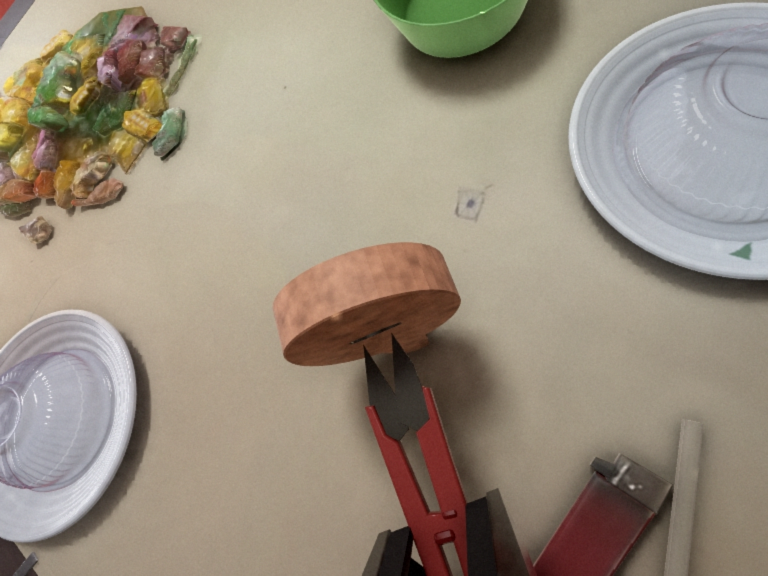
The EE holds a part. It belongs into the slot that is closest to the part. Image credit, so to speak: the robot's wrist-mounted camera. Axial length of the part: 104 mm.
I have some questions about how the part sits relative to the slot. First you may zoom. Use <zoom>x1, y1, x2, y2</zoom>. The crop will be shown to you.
<zoom>280, 250, 530, 500</zoom>
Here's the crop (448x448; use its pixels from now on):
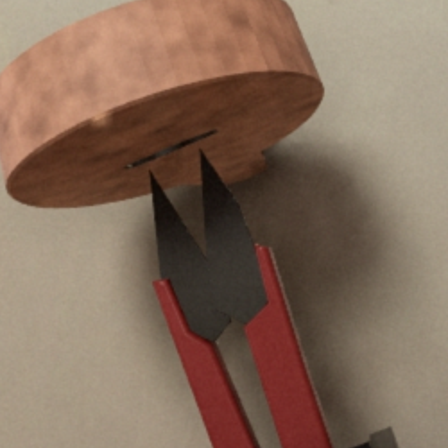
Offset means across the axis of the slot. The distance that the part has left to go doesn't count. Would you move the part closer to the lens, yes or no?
Yes
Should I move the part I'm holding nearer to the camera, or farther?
I should move it nearer.
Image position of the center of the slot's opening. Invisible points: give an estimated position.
(170, 149)
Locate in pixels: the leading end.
(174, 159)
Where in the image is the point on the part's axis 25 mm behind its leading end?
(213, 274)
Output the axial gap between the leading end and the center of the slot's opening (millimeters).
2 mm
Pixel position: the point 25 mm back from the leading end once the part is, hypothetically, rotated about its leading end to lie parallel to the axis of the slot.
(212, 274)
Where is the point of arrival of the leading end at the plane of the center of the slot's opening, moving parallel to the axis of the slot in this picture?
(172, 152)
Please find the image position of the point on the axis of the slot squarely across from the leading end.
(172, 156)
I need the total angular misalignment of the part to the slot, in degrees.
1.4 deg
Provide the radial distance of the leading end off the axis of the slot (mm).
3 mm
